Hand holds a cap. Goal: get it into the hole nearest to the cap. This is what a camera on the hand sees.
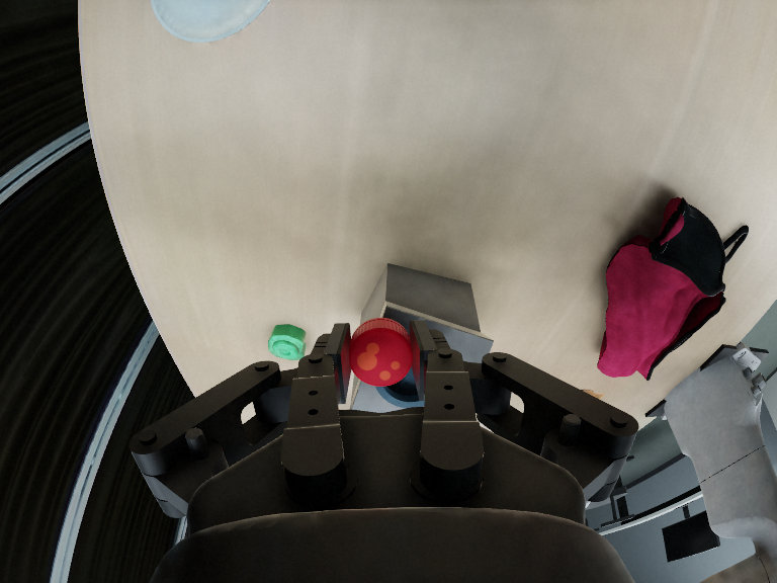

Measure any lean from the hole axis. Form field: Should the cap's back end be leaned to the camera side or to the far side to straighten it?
The back end should be leaned 8.5° to the camera side.

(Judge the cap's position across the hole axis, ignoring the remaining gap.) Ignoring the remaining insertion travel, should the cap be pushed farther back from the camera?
Yes.

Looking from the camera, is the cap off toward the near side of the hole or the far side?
Near side

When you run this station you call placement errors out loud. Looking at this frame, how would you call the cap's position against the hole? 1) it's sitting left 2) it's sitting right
1

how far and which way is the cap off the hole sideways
12.5 mm left

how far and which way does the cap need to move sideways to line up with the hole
12.5 mm right
